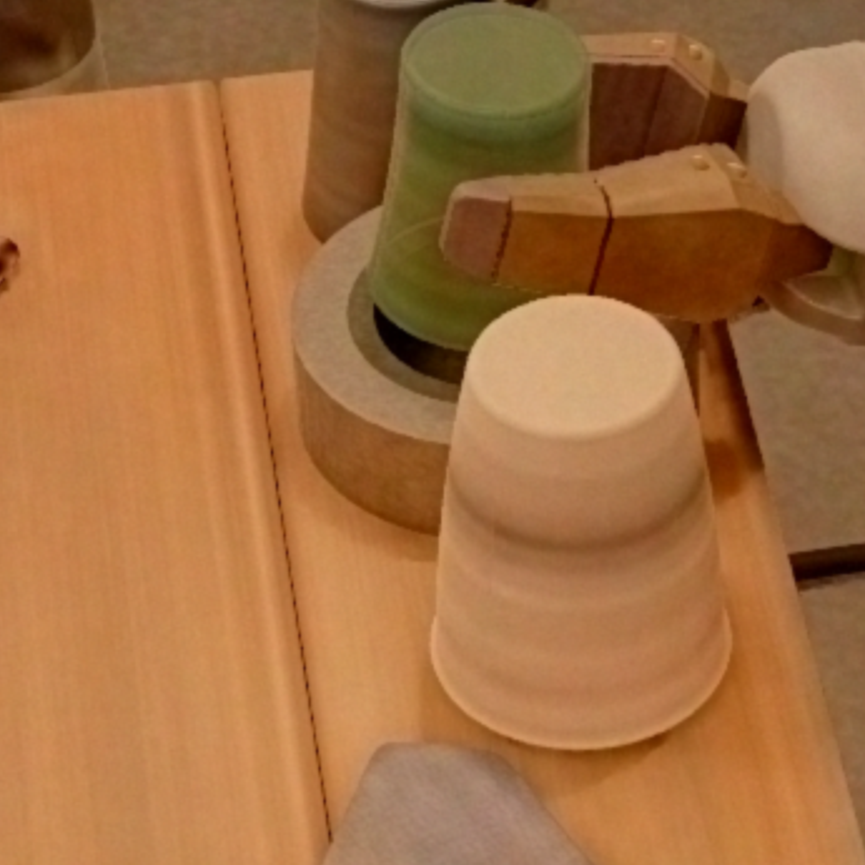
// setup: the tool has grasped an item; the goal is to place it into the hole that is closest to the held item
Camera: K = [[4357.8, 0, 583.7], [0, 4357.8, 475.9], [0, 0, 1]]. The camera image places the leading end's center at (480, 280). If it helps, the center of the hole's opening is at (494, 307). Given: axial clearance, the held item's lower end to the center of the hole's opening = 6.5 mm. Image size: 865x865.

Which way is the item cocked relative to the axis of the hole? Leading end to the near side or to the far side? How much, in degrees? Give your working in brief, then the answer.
Leading end at (480, 280)
50 mm back along its center line: (490, 149)
If it were straight, that would be at (475, 151)
The difference has a component of 2.1 px to the far side
At about 2.1 px/mm, that's 2.1 / 2.1 = 1.0 mm
Its top leans asin(1.0 / 50) = 1° that way, so its leading end points to the near side
=> near side, 1°
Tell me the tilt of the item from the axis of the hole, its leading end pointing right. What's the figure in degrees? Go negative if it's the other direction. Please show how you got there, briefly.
Leading end at (480, 280)
50 mm back along its center line: (490, 149)
If it were straight, that would be at (475, 151)
The difference has a component of 14.6 px right
At about 3.37 px/mm, that's 14.6 / 3.37 = 4.3 mm
Its top leans asin(4.3 / 50) = 5° that way, so its leading end points left
=> -5
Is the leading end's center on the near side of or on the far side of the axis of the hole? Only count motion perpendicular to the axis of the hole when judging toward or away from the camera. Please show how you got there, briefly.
Leading end at (480, 280), hole at (494, 307)
Gap along the axis ≈ 6.5 mm
Pushed straight in, it lands at (481, 297)
Its miss has a component of 10.8 px to the far side
Scale that way ≈ 2.13 px/mm
Offset = 10.8 / 2.13 = 5.1 mm
=> far side
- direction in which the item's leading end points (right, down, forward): [-0.07, 0.75, 0.66]
